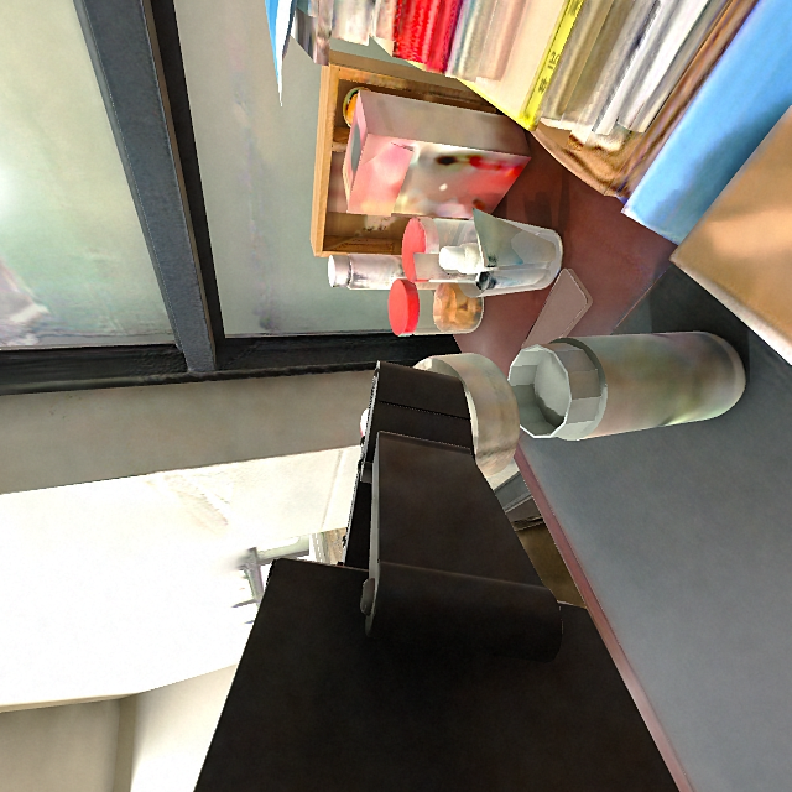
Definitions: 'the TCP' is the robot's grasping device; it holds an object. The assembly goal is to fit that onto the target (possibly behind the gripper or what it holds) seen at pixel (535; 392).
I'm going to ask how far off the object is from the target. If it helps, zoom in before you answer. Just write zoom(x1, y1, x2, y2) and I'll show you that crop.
zoom(400, 290, 730, 620)
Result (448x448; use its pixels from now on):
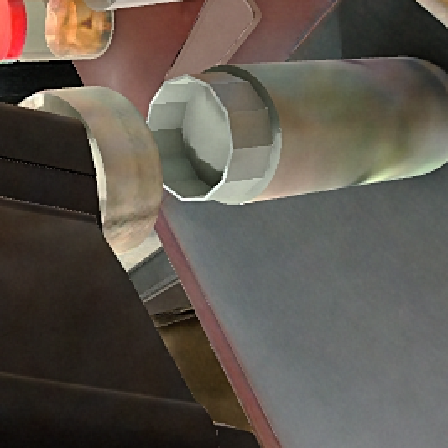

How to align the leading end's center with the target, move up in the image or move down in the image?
Up

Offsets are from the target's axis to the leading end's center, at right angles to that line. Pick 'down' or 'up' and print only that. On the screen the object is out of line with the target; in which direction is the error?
down

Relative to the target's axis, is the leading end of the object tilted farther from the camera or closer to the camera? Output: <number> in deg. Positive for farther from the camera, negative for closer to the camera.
+11

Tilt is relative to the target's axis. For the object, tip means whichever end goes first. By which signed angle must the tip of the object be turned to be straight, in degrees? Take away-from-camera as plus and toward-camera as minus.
-11°

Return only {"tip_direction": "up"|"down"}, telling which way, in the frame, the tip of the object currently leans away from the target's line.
{"tip_direction": "up"}

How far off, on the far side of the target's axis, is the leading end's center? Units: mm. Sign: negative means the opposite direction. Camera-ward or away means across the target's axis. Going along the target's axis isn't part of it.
-18
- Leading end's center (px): [95, 170]
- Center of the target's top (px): [184, 139]
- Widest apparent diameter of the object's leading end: 171 px
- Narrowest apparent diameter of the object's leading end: 115 px
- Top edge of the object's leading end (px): [83, 87]
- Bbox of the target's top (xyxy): [145, 75, 232, 201]
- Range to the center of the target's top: 24.2 cm
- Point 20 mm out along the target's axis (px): [144, 143]
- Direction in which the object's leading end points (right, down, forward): [0.85, -0.10, 0.52]
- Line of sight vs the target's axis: 51°
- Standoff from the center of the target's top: 55 mm
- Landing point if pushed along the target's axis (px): [216, 156]
